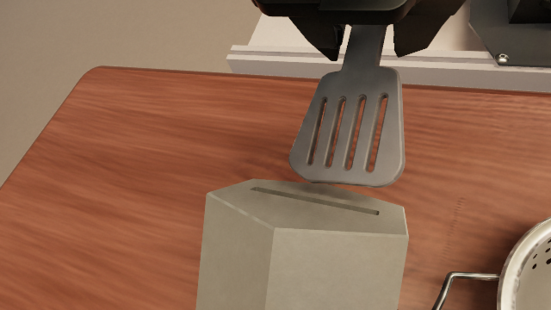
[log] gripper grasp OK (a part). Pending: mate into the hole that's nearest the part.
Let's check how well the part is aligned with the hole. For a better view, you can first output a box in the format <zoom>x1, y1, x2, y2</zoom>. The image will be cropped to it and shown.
<zoom>190, 0, 500, 310</zoom>
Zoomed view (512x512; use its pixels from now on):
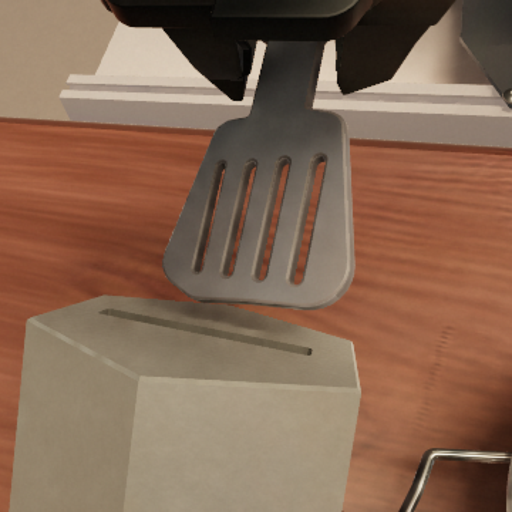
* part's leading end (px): (238, 307)
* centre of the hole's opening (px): (199, 329)
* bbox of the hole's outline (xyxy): [95, 308, 312, 356]
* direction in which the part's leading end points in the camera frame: [-0.25, 0.95, -0.20]
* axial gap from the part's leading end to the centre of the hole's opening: 6 mm
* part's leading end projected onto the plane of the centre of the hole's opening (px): (234, 337)
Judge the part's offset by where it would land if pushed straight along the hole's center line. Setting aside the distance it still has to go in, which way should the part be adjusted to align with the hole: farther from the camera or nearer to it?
Farther
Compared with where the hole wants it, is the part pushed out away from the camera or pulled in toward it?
Pulled in
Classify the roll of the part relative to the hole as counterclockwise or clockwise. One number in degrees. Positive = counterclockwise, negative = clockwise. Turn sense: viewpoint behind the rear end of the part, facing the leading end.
-20
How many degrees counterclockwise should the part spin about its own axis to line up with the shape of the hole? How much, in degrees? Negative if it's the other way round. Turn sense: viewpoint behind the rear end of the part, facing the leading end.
20
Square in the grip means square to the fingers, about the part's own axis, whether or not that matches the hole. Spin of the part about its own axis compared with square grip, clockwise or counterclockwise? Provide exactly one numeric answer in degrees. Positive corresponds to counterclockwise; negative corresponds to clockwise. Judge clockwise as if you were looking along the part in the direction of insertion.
-20
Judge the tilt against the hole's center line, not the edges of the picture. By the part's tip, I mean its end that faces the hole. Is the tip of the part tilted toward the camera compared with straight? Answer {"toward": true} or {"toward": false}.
{"toward": true}
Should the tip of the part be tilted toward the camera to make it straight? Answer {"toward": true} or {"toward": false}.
{"toward": false}
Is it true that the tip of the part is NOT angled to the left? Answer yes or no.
no
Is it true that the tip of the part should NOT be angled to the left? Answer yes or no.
yes
